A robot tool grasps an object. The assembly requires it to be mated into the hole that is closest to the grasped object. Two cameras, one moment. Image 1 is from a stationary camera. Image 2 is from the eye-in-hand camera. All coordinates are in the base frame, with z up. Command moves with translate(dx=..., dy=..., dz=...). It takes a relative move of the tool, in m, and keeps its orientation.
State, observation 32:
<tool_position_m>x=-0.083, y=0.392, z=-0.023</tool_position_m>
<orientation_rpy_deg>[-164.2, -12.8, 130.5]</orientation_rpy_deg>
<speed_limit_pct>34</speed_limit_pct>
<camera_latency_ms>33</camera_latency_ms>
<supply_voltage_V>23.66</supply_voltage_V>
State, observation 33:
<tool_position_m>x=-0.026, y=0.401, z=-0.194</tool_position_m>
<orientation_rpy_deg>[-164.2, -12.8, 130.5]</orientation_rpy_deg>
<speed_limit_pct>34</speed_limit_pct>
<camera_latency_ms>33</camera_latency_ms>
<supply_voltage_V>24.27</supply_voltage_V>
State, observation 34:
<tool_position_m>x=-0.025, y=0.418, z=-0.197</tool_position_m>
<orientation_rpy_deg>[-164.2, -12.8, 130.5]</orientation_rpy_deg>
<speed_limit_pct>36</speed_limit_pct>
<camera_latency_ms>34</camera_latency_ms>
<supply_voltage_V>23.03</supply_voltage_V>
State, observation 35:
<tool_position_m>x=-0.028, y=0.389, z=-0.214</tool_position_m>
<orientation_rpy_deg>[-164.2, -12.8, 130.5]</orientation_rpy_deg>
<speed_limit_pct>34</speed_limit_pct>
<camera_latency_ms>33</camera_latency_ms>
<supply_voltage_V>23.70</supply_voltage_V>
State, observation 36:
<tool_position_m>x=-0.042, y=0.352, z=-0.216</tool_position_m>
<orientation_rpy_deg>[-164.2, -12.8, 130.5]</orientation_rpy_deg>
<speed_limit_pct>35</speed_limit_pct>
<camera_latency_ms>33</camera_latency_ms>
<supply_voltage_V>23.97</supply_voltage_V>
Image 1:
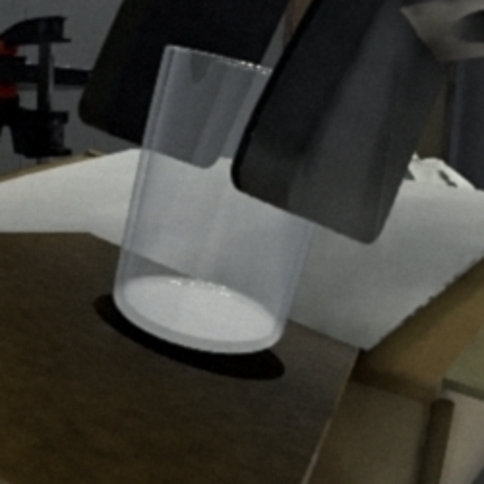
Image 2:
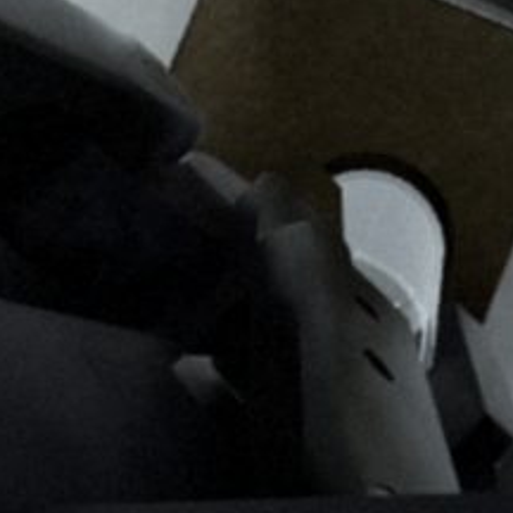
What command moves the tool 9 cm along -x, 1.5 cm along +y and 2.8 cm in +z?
translate(dx=-0.090, dy=0.015, dz=0.028)

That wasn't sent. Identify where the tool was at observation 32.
x=-0.083, y=0.392, z=-0.023
